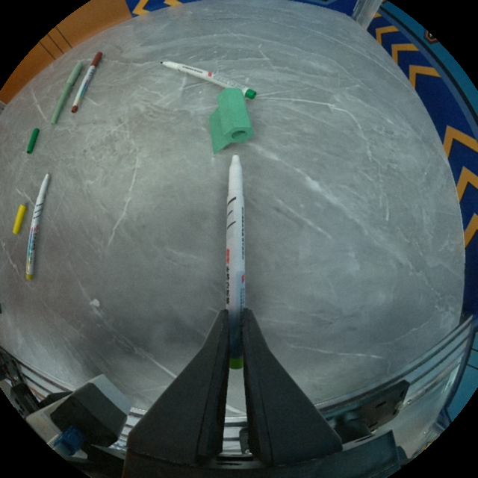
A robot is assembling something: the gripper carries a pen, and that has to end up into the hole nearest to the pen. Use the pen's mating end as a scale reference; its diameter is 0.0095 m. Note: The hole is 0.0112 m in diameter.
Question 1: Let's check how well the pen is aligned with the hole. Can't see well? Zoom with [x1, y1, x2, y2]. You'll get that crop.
[180, 100, 290, 210]
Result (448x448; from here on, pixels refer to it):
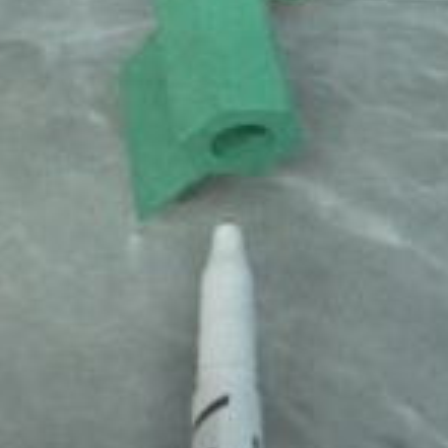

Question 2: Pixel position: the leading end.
(227, 219)

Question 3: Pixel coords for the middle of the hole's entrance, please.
(242, 143)

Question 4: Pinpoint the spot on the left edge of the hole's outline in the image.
(210, 149)

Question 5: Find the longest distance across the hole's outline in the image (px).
65 px

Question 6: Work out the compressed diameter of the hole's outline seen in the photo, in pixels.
35 px

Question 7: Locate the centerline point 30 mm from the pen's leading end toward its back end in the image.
(226, 382)

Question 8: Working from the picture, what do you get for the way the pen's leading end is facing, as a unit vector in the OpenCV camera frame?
[0.00, -0.98, 0.20]

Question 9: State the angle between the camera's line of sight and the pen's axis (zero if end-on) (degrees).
53°

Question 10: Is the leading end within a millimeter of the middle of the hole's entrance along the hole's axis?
no

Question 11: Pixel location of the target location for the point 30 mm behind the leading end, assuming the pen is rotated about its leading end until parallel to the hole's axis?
(259, 389)

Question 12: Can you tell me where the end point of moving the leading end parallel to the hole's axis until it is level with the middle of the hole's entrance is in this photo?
(213, 144)

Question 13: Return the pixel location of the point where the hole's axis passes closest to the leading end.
(258, 218)

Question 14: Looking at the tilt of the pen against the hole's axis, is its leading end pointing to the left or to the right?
right

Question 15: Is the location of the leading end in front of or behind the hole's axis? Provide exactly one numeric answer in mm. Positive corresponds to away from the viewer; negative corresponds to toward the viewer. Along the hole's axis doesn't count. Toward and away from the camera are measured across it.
-1.4

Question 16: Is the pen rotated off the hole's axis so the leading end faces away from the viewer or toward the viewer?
away
